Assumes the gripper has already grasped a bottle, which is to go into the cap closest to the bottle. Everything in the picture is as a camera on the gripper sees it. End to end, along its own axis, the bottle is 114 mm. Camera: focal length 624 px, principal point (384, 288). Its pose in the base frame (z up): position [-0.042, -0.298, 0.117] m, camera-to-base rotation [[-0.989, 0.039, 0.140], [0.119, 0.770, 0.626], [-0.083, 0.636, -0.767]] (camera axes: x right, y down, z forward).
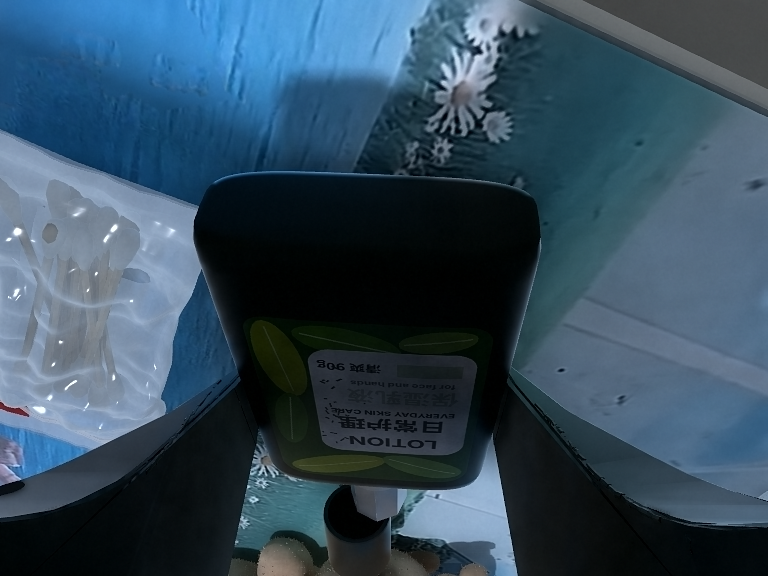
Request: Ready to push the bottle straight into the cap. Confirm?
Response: No. Swing the bottle's rear end 9 deg to the far side, pivoting on its leading end. Move the bottle 7.0 mm left. Then guide it straight in.

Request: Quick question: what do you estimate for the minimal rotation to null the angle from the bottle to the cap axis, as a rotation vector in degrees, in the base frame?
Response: [9, -1, 1]

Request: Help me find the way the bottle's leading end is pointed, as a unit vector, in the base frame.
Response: [0.12, 0.98, -0.16]

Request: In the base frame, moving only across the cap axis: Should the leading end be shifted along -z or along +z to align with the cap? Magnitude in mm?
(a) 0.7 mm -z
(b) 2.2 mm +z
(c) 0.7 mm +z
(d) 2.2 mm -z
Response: c

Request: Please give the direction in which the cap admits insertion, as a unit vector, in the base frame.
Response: [0.11, 0.99, 0.00]
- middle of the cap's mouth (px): (357, 511)
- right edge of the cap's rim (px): (386, 509)
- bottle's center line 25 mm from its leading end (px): (377, 456)
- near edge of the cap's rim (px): (357, 538)
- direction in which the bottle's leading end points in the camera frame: [0.01, 0.66, 0.75]
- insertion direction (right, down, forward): [0.01, 0.77, 0.64]
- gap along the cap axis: 9.4 mm
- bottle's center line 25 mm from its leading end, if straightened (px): (377, 443)
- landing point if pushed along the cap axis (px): (379, 510)
